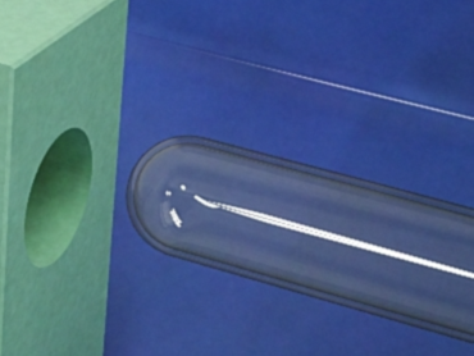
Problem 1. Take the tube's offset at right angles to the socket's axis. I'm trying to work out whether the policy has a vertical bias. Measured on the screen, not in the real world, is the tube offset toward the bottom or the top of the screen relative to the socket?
Top
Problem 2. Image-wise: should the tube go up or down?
Down
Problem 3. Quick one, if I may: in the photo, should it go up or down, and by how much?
Down, 5 mm
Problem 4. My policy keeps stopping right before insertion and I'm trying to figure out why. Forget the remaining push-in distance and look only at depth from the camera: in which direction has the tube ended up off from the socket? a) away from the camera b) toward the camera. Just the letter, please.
a
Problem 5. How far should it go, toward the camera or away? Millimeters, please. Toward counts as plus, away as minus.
+4 mm
